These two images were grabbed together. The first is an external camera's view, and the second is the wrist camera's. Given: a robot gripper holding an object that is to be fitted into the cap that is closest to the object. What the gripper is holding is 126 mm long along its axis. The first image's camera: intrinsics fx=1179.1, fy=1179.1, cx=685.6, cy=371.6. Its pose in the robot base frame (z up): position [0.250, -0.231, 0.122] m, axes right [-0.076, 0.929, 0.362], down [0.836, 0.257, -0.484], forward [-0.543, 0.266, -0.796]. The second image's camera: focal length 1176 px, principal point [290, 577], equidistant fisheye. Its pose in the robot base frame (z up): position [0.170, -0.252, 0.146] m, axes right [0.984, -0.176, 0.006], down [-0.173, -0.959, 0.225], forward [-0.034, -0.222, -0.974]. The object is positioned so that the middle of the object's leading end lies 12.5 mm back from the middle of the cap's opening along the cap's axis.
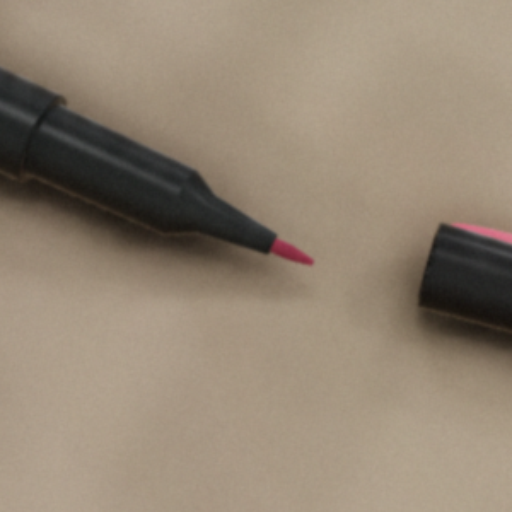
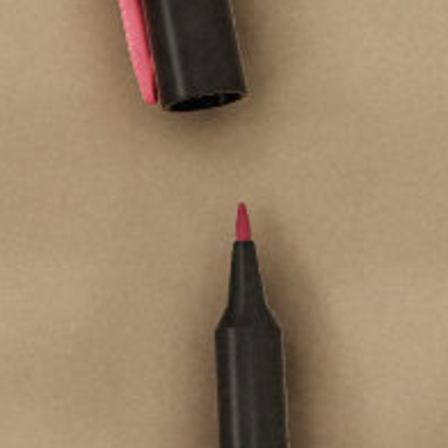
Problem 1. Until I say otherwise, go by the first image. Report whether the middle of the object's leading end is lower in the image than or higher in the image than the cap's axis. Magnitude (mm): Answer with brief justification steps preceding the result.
Leading end at [313, 263], cap at [428, 264]
Gap along the axis ≈ 12.5 mm
Pushed straight in, it lands at [419, 293]
Its miss has a component of 29.9 px down in the image
Scale that way ≈ 8.37 px/mm
Offset = 29.9 / 8.37 = 3.6 mm
So: lower, 3.6 mm

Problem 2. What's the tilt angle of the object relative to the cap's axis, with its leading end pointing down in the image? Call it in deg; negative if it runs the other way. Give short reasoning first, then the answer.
Leading end at [313, 263]
30 mm back along its center line: [54, 144]
If it were straight, that would be at [39, 187]
The difference has a component of 45.5 px up in the image
At about 9.06 px/mm, that's 45.5 / 9.06 = 5.0 mm
Its tail end leans asin(5.0 / 30) = 10° that way, so its leading end points down in the image
So: 10

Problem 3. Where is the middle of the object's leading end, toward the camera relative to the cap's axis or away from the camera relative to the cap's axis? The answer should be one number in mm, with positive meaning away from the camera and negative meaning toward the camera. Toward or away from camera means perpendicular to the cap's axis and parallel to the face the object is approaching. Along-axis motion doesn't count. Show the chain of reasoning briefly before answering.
The first image: leading end at [313, 263], cap at [428, 264]
The second image: leading end at [241, 202], cap at [205, 102]
Let g be the gap along the axis, d the offset away from the first image's camera, and s the offset downward in the first image
s ≈ 3.6 mm
In the first image it looks 12.6 mm out along the axis: 1.0 g + 0.04 d = 12.6
In the second image it looks 2.2 mm across the axis (right is positive): -0.55 d + 0.84 s = 2.2
Solving: g = 12.5 mm, d = 1.5 mm
So: 1.5

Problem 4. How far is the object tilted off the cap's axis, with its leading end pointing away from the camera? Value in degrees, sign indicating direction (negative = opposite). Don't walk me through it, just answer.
1
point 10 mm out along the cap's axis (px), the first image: [343, 240]
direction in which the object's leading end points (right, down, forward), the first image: [0.87, 0.41, 0.28]
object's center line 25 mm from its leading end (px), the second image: [251, 405]
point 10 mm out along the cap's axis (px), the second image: [219, 182]
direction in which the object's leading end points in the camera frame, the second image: [-0.05, -0.99, -0.12]
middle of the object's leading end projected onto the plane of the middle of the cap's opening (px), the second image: [223, 103]
